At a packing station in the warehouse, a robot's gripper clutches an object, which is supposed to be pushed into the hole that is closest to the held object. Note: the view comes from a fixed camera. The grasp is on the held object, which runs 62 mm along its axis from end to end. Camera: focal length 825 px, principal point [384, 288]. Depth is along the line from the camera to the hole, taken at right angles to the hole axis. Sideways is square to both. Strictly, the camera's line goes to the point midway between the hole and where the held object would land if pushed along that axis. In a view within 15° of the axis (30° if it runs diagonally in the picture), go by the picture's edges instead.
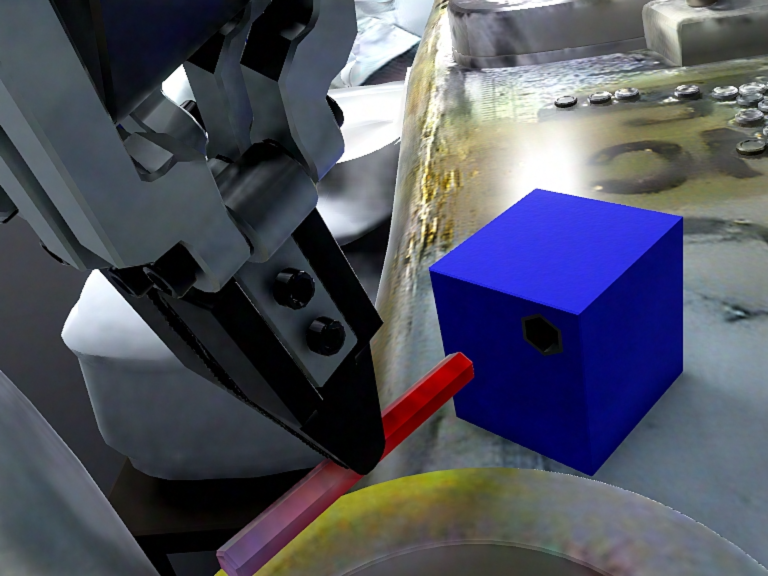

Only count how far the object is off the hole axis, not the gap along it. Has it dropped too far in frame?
No

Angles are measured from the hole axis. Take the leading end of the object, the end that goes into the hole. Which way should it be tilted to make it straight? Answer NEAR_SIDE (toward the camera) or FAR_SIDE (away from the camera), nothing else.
NEAR_SIDE

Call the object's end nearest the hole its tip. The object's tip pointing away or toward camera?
away

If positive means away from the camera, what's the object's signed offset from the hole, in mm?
+6.8 mm
